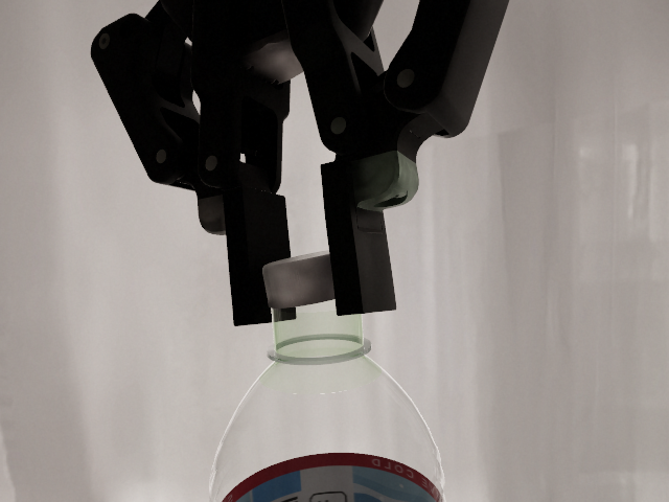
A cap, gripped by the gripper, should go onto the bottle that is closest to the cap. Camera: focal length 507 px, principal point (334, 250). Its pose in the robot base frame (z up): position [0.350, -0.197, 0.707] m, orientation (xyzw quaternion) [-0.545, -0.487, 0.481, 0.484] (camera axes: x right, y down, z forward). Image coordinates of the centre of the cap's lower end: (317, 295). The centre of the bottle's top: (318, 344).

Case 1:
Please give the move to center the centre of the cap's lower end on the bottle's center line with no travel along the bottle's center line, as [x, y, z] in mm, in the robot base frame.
[4.8, -0.4, 0.0]
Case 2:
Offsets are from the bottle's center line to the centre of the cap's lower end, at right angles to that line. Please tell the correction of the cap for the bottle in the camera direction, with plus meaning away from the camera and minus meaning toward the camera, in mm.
-4.8 mm
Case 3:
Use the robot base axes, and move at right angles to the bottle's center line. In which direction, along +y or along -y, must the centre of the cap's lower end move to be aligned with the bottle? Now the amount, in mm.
-y, 0.4 mm
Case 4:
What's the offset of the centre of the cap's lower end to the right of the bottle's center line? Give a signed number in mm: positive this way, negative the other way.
0.3
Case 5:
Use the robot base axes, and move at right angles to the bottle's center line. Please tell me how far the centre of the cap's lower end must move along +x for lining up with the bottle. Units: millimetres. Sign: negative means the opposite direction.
4.8
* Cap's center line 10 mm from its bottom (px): (310, 260)
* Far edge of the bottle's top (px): (318, 332)
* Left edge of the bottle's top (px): (266, 348)
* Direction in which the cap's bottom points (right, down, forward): [0.19, 0.98, 0.05]
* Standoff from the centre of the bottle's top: 12.4 mm
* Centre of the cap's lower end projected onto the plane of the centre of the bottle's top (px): (319, 340)
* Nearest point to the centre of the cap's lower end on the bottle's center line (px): (316, 298)
